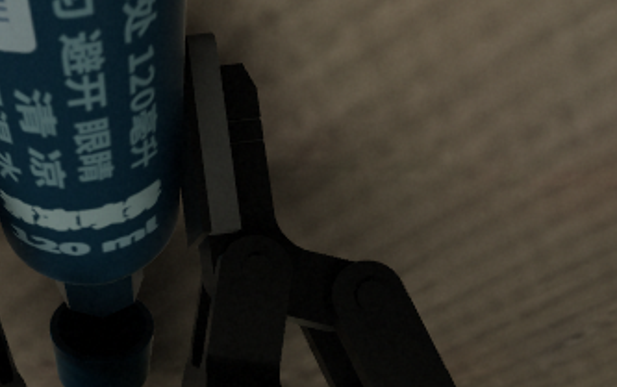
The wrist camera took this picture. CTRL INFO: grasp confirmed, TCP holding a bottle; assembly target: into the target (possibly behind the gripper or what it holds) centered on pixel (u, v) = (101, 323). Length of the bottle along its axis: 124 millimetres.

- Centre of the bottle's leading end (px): (99, 281)
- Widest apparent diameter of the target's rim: 88 px
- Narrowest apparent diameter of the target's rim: 62 px
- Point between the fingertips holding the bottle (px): (75, 93)
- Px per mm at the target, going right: 3.7
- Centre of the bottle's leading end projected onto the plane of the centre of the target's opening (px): (101, 317)
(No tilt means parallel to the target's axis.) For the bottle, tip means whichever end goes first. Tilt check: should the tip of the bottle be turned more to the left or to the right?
left
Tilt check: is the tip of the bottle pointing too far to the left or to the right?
right
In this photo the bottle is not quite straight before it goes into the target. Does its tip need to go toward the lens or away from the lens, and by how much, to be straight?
Toward the lens, 14°
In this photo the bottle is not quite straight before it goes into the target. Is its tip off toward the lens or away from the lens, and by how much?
Away from the lens, 14°
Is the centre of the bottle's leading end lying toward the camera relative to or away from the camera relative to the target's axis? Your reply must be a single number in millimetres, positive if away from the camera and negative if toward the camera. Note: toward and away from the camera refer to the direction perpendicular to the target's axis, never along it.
2.3
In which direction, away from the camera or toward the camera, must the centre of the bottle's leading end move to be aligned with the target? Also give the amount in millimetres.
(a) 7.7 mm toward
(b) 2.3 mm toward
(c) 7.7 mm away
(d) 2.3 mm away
b
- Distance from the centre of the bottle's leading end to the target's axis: 2.3 mm
